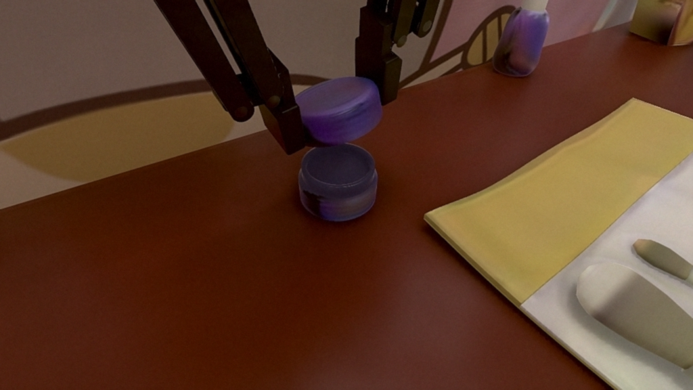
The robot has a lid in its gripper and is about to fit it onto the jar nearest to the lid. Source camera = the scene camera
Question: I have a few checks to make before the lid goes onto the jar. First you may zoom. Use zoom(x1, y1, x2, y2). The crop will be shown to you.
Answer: zoom(280, 60, 440, 220)
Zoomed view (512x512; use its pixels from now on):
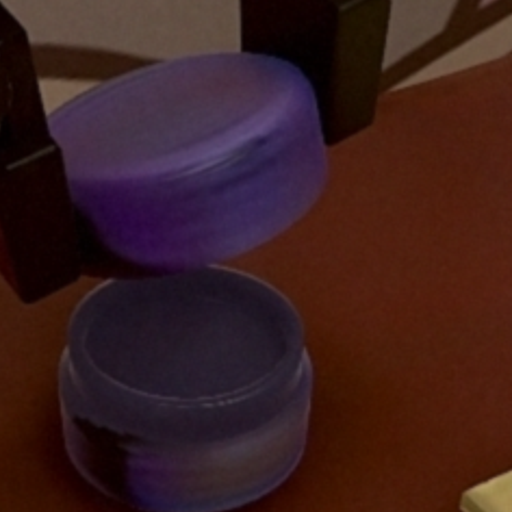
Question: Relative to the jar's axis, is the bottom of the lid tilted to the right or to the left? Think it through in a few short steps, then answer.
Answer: Bottom at [183, 197]
10 mm back along its center line: [160, 119]
If it were straight, that would be at [182, 119]
The difference has a component of 22.3 px to the left
At about 8.81 px/mm, that's 22.3 / 8.81 = 2.5 mm
Its tail end leans asin(2.5 / 10) = 14° that way, so its bottom points to the right
Final answer: Right
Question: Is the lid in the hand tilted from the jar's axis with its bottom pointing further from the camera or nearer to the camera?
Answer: Nearer
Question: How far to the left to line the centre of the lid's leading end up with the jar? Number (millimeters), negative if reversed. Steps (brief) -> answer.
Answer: Bottom at [183, 197], jar at [186, 329]
Gap along the axis ≈ 19.8 mm
Pushed straight on, it lands at [183, 329]
Its miss has a component of 3.0 px to the left
Scale that way ≈ 7.62 px/mm
Offset = 3.0 / 7.62 = 0.4 mm
Final answer: -0.4
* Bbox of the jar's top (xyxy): [66, 262, 303, 407]
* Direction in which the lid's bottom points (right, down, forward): [0.24, 0.76, 0.61]
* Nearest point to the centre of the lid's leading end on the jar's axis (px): [186, 197]
